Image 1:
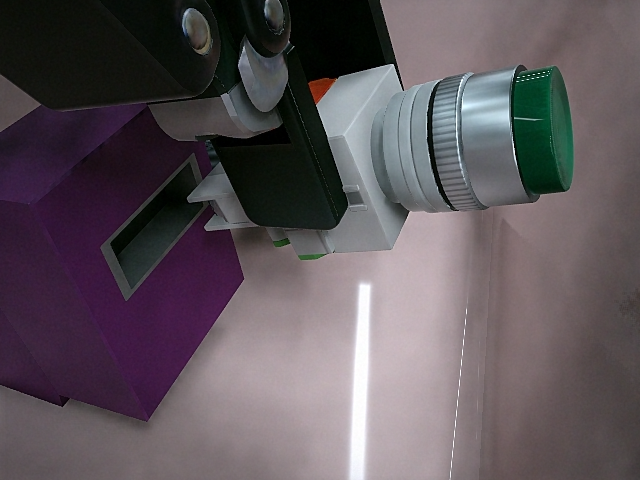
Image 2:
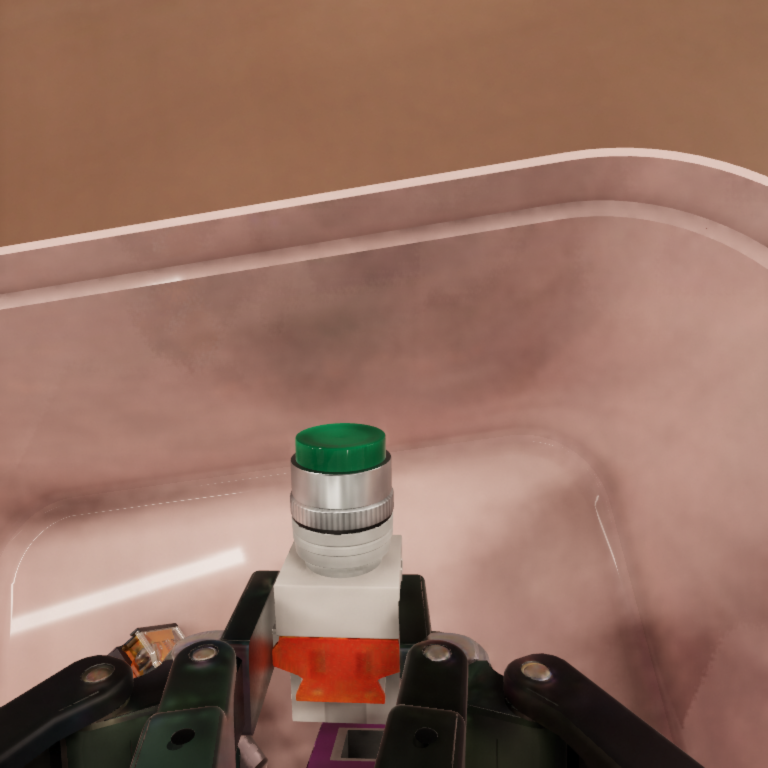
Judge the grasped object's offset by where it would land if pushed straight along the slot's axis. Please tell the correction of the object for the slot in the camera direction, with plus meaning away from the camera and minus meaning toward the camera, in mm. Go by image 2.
+2.4 mm

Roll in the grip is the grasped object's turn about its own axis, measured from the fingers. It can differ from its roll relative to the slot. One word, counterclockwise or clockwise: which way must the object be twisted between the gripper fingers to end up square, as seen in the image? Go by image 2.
counterclockwise

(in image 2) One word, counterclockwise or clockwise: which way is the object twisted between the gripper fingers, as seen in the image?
clockwise

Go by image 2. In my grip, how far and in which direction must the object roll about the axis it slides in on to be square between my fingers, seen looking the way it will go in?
3° counterclockwise

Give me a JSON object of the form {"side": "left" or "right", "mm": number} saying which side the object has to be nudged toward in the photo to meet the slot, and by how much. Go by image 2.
{"side": "right", "mm": 15.8}

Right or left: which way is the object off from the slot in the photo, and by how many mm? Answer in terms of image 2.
Left, 15.8 mm

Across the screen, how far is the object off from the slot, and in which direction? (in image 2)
15.8 mm to the left

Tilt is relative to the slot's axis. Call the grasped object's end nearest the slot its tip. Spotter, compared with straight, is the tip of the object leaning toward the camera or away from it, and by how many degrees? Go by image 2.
Away from the camera, 16°
